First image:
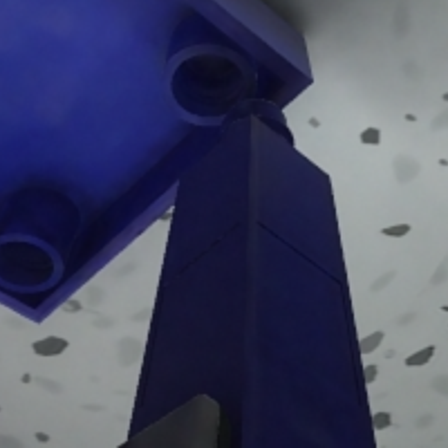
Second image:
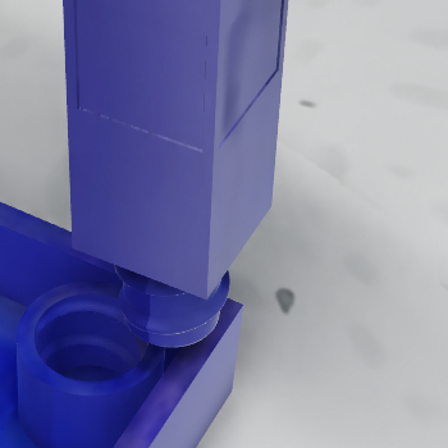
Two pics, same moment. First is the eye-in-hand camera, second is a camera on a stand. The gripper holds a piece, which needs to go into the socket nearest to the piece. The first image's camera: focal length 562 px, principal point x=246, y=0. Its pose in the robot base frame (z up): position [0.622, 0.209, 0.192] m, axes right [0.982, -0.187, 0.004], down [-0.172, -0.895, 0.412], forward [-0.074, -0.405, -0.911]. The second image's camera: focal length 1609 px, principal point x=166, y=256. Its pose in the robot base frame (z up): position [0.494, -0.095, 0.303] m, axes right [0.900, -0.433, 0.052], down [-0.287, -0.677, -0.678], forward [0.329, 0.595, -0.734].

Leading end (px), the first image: x=255, y=124
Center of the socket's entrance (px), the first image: x=208, y=86
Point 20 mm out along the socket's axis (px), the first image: x=204, y=122
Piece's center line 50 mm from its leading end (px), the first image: x=253, y=245
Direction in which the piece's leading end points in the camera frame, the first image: [0.02, -0.37, 0.93]
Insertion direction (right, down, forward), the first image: [0.00, -0.41, 0.91]
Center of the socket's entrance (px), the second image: x=91, y=336
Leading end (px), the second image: x=171, y=312
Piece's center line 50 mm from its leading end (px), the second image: x=175, y=134
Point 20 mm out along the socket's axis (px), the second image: x=93, y=275
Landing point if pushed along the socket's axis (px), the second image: x=168, y=348
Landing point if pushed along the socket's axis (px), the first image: x=254, y=103
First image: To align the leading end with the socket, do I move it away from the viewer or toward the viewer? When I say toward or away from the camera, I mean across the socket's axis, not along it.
Toward
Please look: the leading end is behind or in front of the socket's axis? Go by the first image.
Behind
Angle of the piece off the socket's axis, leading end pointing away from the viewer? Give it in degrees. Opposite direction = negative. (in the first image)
2
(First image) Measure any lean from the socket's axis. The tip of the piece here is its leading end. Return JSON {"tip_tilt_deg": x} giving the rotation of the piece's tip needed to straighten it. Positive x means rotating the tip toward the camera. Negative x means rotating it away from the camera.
{"tip_tilt_deg": 2}
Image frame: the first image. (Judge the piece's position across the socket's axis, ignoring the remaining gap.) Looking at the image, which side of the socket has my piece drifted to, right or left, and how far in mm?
Right, 16 mm
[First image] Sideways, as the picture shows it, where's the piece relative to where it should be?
Too far right
